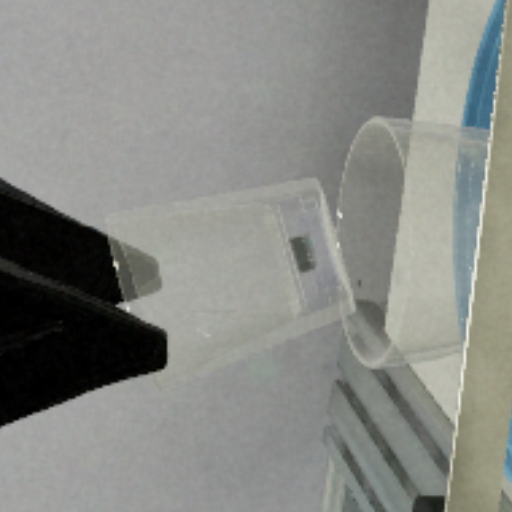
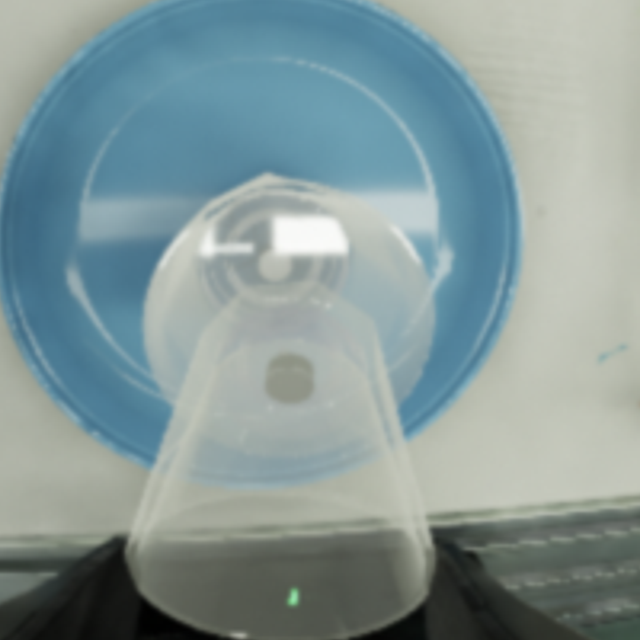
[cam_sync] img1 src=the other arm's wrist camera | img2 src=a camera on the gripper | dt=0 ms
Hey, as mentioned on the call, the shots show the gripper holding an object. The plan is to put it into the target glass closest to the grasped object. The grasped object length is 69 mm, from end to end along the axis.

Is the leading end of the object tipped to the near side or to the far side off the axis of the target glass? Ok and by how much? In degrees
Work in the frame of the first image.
Near side, 14°
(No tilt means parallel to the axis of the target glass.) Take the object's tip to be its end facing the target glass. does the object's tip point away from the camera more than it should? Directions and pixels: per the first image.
no
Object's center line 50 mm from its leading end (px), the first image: x=187, y=288
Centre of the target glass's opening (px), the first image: x=371, y=243
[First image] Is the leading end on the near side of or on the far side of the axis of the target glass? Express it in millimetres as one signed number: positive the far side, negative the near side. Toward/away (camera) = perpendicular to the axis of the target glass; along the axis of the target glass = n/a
1
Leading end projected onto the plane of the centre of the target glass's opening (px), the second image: x=288, y=332
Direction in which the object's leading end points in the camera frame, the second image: [-0.01, -0.75, 0.67]
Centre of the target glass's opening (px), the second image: x=291, y=330
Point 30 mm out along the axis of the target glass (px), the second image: x=302, y=376
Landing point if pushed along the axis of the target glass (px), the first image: x=370, y=243
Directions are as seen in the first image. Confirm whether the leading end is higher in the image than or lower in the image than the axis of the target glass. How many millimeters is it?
0 mm
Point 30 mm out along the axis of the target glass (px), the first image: x=279, y=244
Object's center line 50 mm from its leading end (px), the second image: x=283, y=505
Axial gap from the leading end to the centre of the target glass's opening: 11 mm
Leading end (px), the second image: x=291, y=348
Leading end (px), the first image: x=336, y=244
